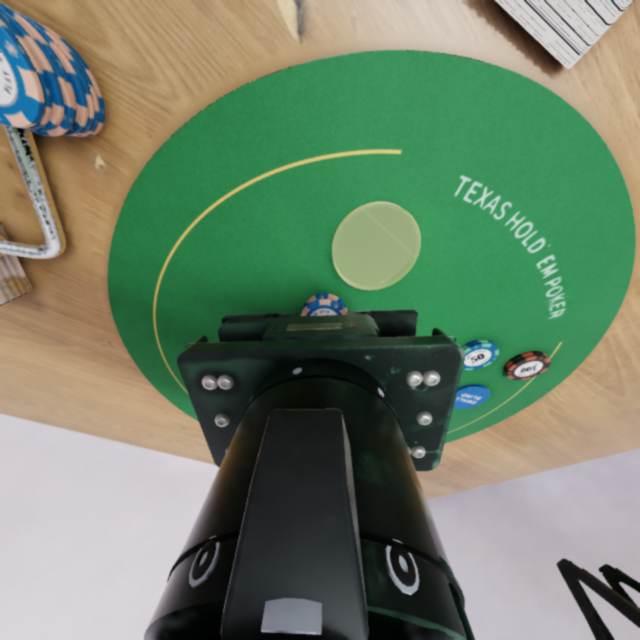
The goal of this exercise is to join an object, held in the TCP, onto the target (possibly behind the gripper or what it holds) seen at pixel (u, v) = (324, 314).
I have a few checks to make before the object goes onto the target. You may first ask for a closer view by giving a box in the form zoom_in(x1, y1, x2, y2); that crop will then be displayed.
zoom_in(270, 270, 370, 370)
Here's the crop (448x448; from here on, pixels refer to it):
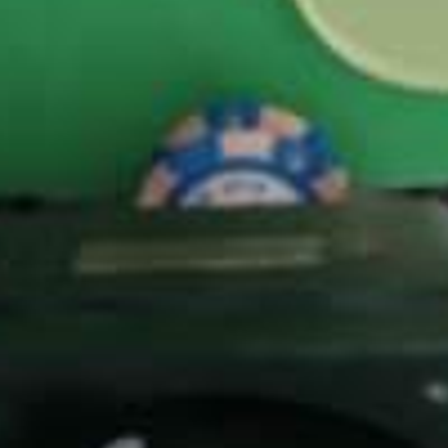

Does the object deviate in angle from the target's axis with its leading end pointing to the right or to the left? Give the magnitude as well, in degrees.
right, 1°

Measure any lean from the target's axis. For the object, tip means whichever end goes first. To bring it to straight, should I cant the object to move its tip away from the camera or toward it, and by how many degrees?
Tip toward the camera, 7°

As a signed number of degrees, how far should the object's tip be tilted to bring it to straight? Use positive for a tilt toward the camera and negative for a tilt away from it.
+7°
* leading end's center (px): [243, 226]
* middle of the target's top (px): [244, 198]
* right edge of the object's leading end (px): [351, 226]
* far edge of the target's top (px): [245, 274]
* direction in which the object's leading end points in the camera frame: [0.03, -0.51, 0.86]
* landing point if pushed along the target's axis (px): [243, 184]
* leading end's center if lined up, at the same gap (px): [244, 240]
